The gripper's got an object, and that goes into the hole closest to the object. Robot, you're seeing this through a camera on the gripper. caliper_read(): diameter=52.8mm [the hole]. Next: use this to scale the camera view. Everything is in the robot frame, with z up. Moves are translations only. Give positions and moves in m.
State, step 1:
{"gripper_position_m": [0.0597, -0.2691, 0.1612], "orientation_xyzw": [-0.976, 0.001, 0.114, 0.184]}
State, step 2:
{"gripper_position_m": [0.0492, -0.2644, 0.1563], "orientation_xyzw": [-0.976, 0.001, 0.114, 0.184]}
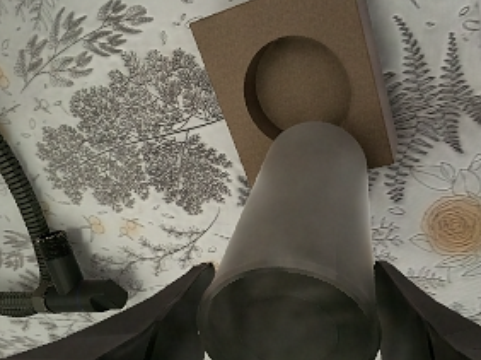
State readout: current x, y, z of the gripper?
[0.0492, -0.2644, 0.1563]
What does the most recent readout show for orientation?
[-0.976, 0.001, 0.114, 0.184]
